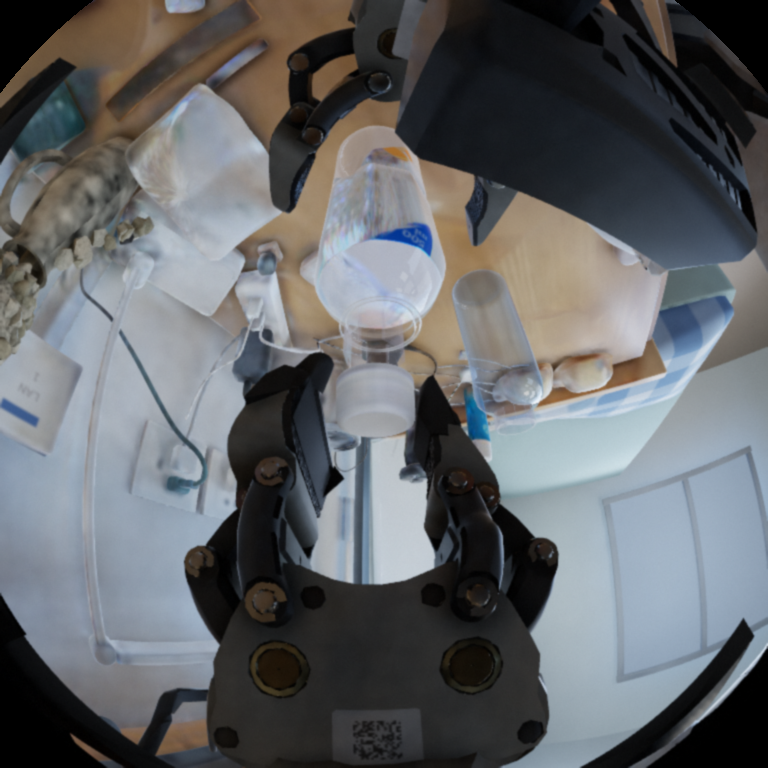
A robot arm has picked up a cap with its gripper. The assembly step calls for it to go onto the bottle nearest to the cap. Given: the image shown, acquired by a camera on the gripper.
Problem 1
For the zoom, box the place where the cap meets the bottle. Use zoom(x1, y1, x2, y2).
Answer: zoom(300, 310, 430, 440)
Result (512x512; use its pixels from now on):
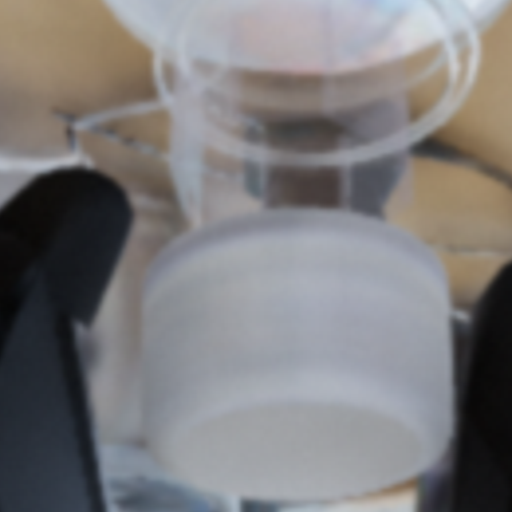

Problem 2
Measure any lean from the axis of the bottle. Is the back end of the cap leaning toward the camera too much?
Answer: No

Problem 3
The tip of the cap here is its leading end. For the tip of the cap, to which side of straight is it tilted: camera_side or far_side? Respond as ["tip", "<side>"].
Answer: ["tip", "camera_side"]

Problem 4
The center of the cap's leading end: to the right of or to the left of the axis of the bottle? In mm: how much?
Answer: Right, 0.1 mm

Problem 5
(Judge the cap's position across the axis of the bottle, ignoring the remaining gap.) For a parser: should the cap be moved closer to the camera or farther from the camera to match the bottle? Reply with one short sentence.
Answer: It should be moved closer to the camera.
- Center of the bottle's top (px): (293, 185)
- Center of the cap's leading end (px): (295, 288)
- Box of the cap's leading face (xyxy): [142, 206, 448, 356]
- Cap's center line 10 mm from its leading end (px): (297, 381)
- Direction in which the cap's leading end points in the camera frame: [-0.03, -0.87, 0.49]
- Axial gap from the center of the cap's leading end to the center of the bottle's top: 7.4 mm
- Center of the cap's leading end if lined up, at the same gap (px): (294, 249)
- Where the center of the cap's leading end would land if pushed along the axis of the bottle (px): (294, 226)
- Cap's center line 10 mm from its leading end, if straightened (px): (296, 379)
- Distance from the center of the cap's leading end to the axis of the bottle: 7.1 mm
